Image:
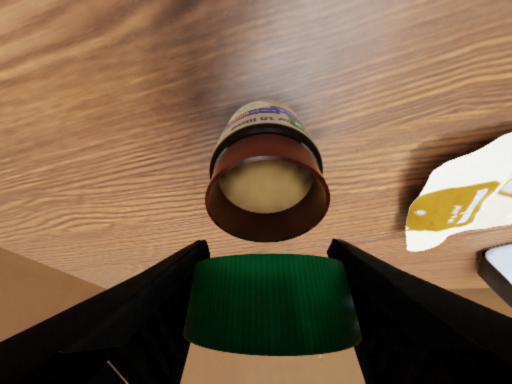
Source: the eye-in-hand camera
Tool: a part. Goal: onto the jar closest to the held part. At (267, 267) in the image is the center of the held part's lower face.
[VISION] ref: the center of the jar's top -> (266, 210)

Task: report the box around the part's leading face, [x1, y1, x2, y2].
[195, 253, 343, 274]
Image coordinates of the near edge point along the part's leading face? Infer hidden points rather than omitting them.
(266, 253)
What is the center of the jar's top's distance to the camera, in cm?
7.6 cm
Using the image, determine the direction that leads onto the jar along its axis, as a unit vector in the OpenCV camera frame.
[0.02, -0.66, 0.75]
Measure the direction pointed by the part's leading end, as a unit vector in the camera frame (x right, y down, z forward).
[0.00, -0.84, 0.55]
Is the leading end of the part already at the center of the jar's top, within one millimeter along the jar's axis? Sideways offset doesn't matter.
No
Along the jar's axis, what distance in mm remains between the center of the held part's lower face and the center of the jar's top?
18.1 mm
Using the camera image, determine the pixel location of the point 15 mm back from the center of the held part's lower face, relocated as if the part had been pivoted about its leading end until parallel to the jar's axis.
(268, 304)
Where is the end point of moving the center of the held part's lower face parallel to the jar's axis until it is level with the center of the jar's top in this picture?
(266, 236)
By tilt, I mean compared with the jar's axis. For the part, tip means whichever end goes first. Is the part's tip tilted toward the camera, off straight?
Yes.
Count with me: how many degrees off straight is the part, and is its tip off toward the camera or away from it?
15 degrees, toward the camera.
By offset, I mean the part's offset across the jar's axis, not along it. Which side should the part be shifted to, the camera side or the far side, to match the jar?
The camera side, 22.3 mm.
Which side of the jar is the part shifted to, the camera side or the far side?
The far side, 22.3 mm.
